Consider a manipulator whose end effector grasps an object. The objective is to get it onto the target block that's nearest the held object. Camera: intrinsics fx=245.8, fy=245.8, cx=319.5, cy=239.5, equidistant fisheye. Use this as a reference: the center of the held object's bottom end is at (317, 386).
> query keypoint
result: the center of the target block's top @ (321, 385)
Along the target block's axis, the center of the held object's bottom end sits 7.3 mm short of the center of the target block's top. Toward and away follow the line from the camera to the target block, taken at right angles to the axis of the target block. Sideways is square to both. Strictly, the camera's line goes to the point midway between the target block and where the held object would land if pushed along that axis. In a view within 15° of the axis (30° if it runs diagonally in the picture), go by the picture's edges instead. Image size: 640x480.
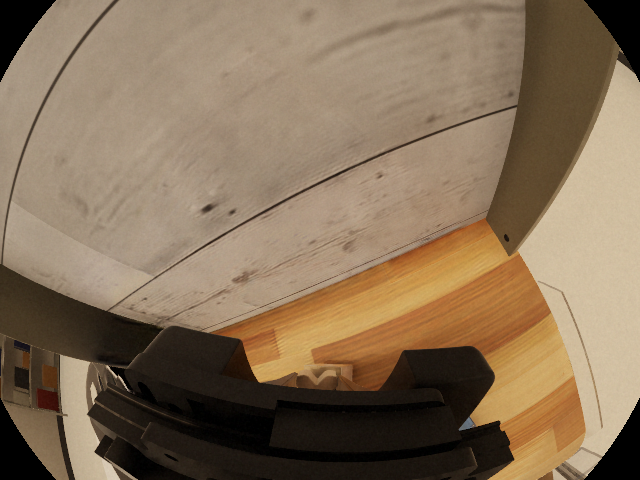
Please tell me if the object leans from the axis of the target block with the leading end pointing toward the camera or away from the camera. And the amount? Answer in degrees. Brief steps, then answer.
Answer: Leading end at (317, 386)
10 mm back along its center line: (316, 389)
If it were straight, that would be at (311, 388)
The difference has a component of 4.4 px toward the camera
At about 1.38 px/mm, that's 4.4 / 1.38 = 3.2 mm
Its tail end leans asin(3.2 / 10) = 19° that way, so its leading end points away from the camera
Final answer: Away, 19°
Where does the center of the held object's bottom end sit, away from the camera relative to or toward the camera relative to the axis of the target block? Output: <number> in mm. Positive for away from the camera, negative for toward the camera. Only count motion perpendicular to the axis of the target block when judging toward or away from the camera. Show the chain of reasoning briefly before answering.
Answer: Leading end at (317, 386), target block at (321, 385)
Gap along the axis ≈ 7.3 mm
Pushed straight on, it lands at (321, 385)
Its miss has a component of 0.0 px away from the camera
Scale that way ≈ 1.28 px/mm
Offset = 0.0 / 1.28 = 0.0 mm
Final answer: 0.0
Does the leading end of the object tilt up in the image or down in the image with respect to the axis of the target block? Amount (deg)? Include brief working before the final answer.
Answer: Leading end at (317, 386)
10 mm back along its center line: (316, 389)
If it were straight, that would be at (311, 388)
The difference has a component of 2.9 px down in the image
At about 1.45 px/mm, that's 2.9 / 1.45 = 2.0 mm
Its tail end leans asin(2.0 / 10) = 12° that way, so its leading end points up in the image
Final answer: Up, 12°
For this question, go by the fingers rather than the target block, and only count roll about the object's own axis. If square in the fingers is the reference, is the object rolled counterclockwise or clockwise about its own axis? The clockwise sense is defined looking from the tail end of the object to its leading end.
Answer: Counterclockwise
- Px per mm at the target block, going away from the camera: 1.3
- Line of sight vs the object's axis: 13°
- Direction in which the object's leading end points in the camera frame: [0.01, 0.37, 0.93]
